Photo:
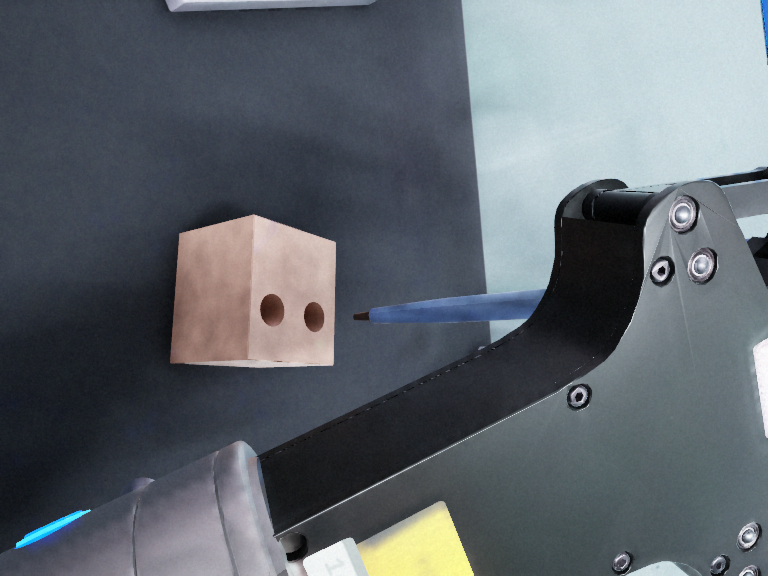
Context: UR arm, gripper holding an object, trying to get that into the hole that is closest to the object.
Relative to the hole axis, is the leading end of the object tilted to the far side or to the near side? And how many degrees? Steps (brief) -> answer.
If it were straight, the object would be seen about 52° from end-on
It's seen about 52° from end-on
Its tail end leans 52 - 52 = 0°
Final answer: 0°
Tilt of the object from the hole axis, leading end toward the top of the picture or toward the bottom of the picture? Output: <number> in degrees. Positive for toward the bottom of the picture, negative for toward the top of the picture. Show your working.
Leading end at (355, 317)
50 mm back along its center line: (471, 308)
If it were straight, that would be at (472, 306)
The difference has a component of 2.1 px toward the bottom of the picture
At about 2.97 px/mm, that's 2.1 / 2.97 = 0.7 mm
Its tail end leans asin(0.7 / 50) = 1° that way, so its leading end points toward the top of the picture
Final answer: -1
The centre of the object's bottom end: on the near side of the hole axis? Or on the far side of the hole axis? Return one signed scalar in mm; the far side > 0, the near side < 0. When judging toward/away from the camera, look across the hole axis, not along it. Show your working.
Leading end at (355, 317), hole at (314, 316)
Gap along the axis ≈ 18.9 mm
Pushed straight in, it lands at (318, 320)
Its miss has a component of 3.9 px to the far side
Scale that way ≈ 1.65 px/mm
Offset = 3.9 / 1.65 = 2.4 mm
Final answer: 2.4
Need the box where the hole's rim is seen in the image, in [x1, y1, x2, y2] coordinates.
[303, 301, 324, 332]
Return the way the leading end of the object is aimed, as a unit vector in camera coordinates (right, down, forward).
[-0.81, 0.09, 0.58]
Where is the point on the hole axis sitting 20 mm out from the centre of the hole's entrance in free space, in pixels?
(353, 313)
